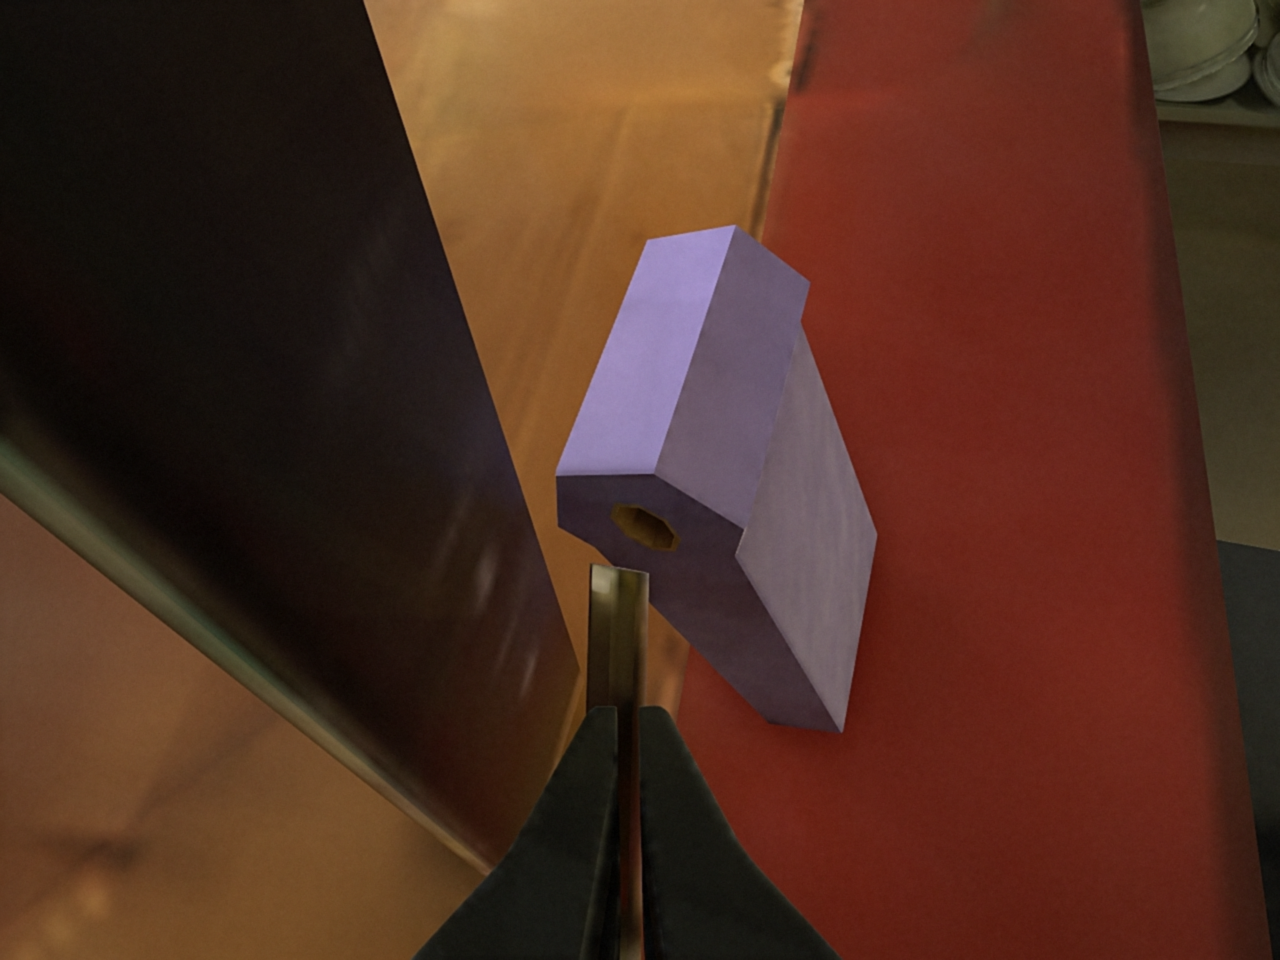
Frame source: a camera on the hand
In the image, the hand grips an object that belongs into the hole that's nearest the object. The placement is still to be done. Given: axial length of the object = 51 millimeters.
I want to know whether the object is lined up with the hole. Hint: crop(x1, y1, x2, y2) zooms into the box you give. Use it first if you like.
crop(430, 380, 750, 700)
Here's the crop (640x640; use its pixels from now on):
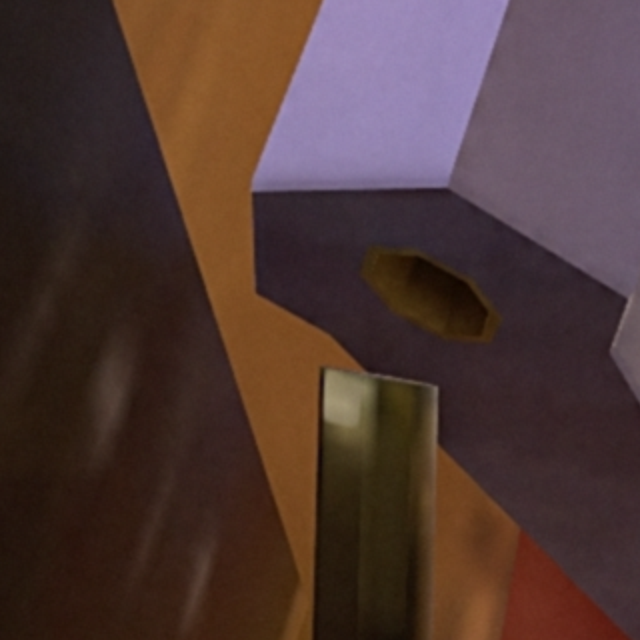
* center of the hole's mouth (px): (430, 296)
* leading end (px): (379, 367)
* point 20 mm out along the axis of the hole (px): (337, 582)
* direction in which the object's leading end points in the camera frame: [0.02, -0.99, 0.11]
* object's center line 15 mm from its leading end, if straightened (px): (305, 588)
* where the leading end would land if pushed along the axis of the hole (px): (405, 287)

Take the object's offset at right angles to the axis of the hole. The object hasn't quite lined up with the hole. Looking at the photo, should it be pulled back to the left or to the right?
It should be pulled back to the right.

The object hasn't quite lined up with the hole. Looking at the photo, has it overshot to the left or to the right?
It has overshot to the left.

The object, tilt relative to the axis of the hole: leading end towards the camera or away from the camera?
towards

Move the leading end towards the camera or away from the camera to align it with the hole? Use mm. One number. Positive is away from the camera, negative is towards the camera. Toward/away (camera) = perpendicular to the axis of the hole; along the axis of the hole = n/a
0

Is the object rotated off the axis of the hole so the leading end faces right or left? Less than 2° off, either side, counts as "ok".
left

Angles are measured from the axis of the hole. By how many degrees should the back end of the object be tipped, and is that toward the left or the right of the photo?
17.0°, toward the left.
